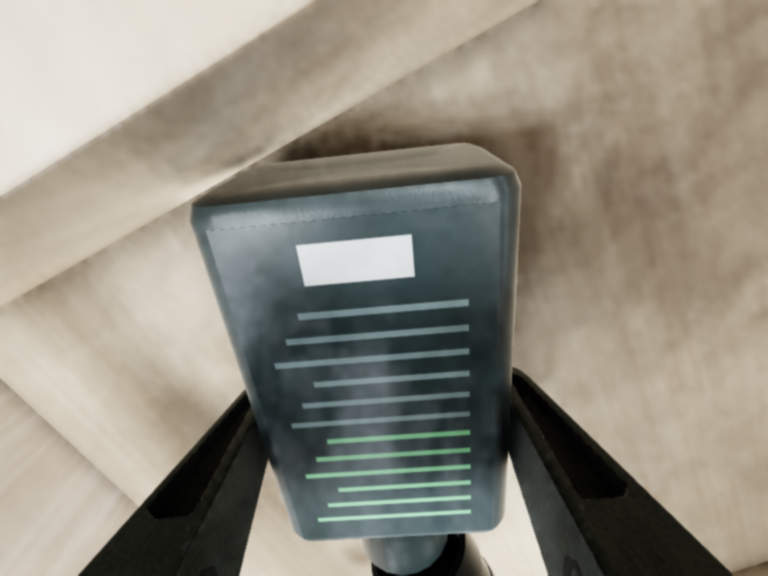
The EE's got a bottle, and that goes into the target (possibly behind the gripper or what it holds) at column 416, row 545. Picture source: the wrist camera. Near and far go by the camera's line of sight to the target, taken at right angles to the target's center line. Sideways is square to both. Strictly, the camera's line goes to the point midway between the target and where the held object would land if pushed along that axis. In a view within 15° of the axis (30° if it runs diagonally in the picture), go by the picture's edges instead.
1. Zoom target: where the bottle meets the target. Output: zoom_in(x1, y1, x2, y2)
zoom_in(150, 136, 590, 576)
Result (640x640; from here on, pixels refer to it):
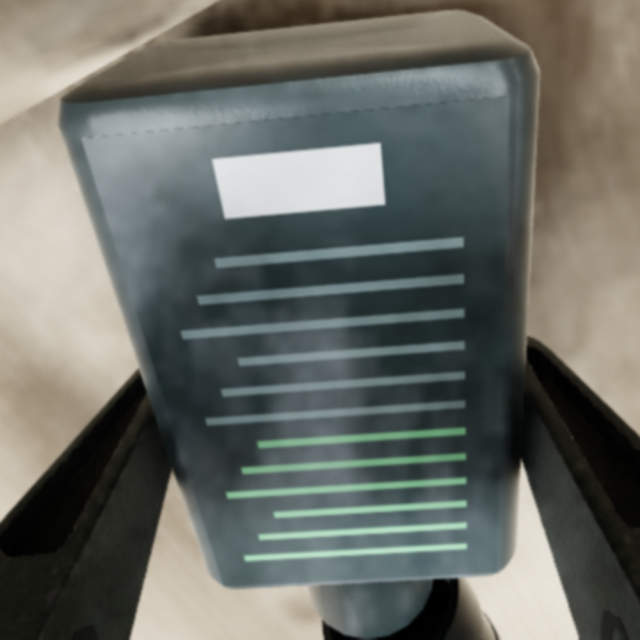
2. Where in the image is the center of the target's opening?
(387, 595)
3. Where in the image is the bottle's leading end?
(368, 568)
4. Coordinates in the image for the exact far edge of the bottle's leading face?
(337, 519)
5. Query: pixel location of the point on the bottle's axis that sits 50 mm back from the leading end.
(347, 412)
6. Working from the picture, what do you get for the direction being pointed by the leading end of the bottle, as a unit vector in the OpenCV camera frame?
[0.10, 0.89, 0.45]
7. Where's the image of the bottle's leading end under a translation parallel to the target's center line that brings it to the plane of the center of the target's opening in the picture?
(384, 589)
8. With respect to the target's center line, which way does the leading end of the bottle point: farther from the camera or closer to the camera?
farther
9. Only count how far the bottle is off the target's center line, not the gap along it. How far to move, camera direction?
1.8 mm toward the camera.
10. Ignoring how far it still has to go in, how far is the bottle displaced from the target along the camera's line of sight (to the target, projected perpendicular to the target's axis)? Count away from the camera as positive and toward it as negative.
+1.8 mm
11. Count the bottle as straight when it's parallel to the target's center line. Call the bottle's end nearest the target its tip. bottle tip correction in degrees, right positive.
17
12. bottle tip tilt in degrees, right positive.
-17
